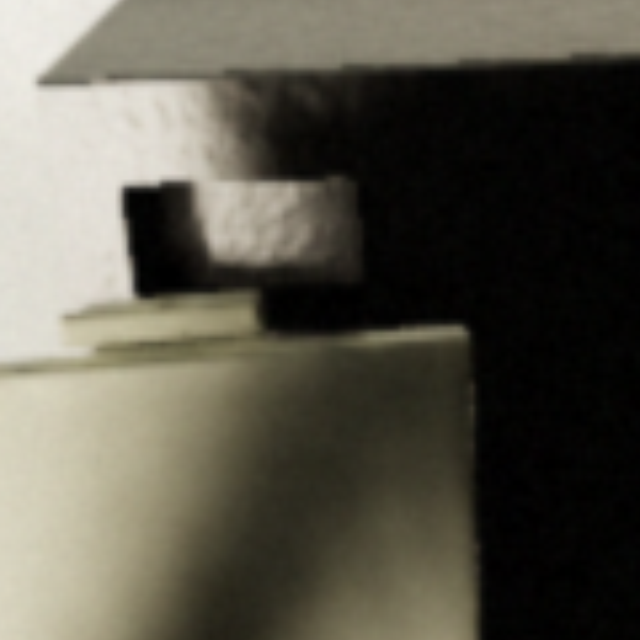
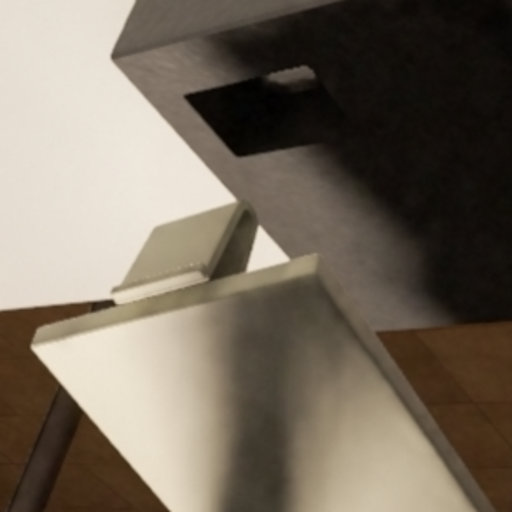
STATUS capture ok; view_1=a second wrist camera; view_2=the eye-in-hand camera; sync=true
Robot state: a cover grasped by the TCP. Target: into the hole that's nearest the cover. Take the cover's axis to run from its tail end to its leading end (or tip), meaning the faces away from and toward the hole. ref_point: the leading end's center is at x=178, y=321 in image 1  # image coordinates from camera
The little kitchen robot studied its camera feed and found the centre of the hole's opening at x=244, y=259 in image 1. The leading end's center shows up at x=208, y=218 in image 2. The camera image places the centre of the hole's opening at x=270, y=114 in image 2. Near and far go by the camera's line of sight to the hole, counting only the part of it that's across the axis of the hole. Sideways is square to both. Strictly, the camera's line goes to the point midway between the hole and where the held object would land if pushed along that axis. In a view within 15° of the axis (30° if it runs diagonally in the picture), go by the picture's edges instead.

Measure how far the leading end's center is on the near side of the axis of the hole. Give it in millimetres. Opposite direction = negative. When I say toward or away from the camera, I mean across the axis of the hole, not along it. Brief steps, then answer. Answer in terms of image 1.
Image 1: leading end at x=178, y=321, hole at x=244, y=259
Image 2: leading end at x=208, y=218, hole at x=270, y=114
Let g be the gap along the axis, d the offset away from image 1's camera, and s the offset to the right in image 1
s ≈ -1.8 mm
In image 1 it looks 4.6 mm out along the axis: 0.41 g + 0.91 d + 0.02 s = 4.6
In image 2 it looks 10.5 mm out along the axis: 0.8 g + 0.58 d - 0.16 s = 10.5
Solving: g = 13.5 mm, d = -1.0 mm
So: 1.0
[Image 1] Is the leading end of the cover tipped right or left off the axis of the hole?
left
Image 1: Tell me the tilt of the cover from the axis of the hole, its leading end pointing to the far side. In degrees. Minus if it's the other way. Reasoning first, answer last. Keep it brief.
If it were straight, the cover would be seen about 27° from end-on
It's seen about 14° from end-on
Its tail end leans 27 - 14 = 13° to the near side, so its leading end points to the far side
So: 13
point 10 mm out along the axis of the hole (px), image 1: x=213, y=325
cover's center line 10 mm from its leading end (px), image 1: x=166, y=372
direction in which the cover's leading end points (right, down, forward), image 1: [0.00, -0.37, 0.93]
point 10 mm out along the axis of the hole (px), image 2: x=240, y=198
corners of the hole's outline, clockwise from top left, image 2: x=180, y=94, x=308, y=65, x=362, y=135, x=236, y=158
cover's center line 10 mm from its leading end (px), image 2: x=179, y=297
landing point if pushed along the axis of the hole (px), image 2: x=251, y=105
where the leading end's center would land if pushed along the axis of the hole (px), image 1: x=224, y=232
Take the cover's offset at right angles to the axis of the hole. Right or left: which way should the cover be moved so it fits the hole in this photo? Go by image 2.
right
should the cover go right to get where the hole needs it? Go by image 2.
yes
